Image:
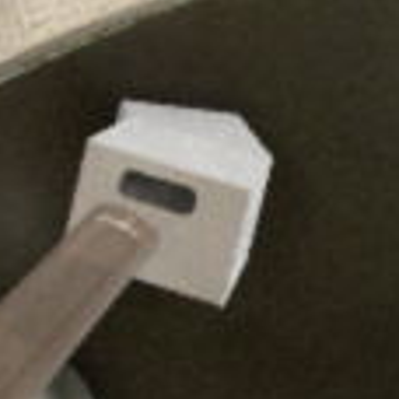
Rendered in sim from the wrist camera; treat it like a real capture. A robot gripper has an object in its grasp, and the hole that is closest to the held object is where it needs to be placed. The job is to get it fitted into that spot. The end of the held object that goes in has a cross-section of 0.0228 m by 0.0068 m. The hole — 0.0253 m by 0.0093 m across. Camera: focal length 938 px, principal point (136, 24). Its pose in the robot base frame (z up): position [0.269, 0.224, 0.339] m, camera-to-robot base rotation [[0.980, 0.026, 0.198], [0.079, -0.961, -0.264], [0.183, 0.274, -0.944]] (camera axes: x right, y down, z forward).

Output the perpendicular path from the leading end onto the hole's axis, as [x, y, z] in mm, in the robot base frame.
[6.2, 9.9, 1.0]
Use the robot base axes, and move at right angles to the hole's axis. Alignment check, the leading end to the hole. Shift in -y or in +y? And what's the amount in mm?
+y, 10 mm
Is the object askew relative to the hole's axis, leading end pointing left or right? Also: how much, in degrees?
Left, 1 degree
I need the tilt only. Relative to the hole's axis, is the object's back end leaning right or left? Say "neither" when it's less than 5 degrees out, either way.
neither
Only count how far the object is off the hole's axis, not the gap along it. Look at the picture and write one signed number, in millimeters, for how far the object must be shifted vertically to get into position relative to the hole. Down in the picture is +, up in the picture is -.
-9 mm
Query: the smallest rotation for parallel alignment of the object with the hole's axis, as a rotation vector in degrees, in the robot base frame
[-1, -1, 0]
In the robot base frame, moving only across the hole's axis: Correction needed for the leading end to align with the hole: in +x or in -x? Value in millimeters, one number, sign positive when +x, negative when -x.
6
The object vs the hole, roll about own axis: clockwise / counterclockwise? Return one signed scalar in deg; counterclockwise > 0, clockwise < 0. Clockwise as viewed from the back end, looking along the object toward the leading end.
-13
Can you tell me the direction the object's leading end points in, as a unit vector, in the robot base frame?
[0.43, -0.17, -0.88]
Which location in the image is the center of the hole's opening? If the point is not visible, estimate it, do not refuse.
(157, 192)
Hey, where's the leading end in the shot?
(133, 221)
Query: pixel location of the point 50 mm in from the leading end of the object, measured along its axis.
(85, 272)
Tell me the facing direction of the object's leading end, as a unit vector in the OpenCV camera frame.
[0.25, -0.07, 0.97]
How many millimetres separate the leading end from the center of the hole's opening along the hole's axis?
Hard to tell from this far: roughly 0 to 8 mm. A closer look would settle it.
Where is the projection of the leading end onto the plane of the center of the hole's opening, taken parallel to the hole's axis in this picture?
(135, 219)
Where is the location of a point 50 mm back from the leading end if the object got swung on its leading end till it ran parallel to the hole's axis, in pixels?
(83, 268)
